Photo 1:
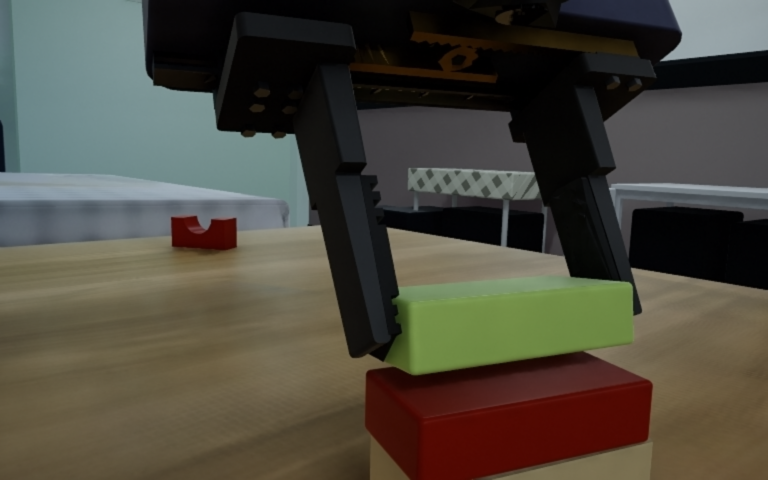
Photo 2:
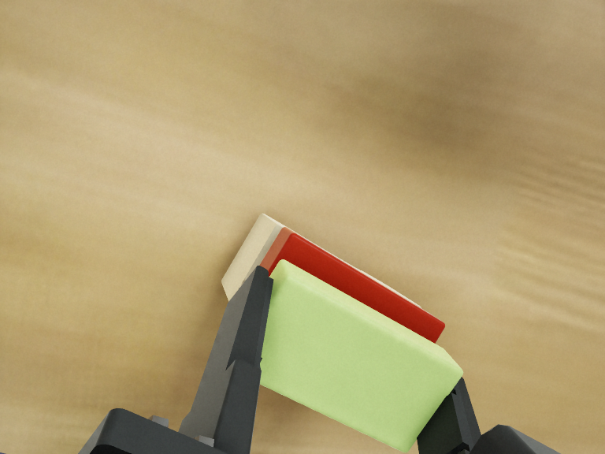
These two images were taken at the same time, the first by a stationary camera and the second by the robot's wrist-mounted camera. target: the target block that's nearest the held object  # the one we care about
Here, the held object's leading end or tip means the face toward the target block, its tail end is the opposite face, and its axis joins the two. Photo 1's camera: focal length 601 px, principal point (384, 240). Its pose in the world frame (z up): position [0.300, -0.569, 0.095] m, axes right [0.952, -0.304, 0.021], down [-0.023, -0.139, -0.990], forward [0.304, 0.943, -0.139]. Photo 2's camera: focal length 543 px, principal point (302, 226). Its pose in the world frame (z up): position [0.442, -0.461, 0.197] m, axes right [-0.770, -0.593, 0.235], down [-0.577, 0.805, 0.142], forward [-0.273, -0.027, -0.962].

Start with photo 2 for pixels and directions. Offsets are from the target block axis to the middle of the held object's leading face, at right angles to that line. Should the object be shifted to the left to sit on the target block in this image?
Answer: No
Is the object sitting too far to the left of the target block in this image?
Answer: Yes
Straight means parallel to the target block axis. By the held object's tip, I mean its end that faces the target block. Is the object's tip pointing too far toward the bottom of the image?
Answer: No
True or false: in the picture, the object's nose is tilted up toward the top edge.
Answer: True
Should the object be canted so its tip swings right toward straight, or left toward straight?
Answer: Left
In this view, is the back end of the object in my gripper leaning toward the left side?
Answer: Yes
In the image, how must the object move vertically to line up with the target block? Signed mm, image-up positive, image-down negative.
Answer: +5.4 mm
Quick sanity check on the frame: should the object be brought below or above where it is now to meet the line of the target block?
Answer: Above
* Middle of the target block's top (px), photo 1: (507, 374)
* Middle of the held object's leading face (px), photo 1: (495, 347)
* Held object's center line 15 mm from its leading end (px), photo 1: (493, 286)
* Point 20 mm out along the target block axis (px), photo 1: (512, 290)
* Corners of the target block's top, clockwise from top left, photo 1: (362, 368), (567, 342), (657, 380), (420, 421)
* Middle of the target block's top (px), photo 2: (349, 323)
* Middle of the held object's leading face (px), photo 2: (339, 346)
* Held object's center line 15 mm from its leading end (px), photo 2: (352, 371)
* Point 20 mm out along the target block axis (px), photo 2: (372, 346)
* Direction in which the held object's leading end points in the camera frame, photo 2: [-0.17, -0.25, 0.95]
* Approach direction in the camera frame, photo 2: [-0.24, -0.14, 0.96]
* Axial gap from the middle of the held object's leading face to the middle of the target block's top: 4.2 mm
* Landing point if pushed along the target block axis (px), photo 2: (335, 341)
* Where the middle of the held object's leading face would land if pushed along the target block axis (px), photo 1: (494, 364)
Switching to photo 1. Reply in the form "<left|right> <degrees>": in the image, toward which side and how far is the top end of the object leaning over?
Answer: left 4
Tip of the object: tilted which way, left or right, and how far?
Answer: 4° to the right
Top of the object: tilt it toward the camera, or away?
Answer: Toward
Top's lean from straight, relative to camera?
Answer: 6° away from the camera.
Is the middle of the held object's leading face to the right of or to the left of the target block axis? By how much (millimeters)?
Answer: Left, 3.3 mm
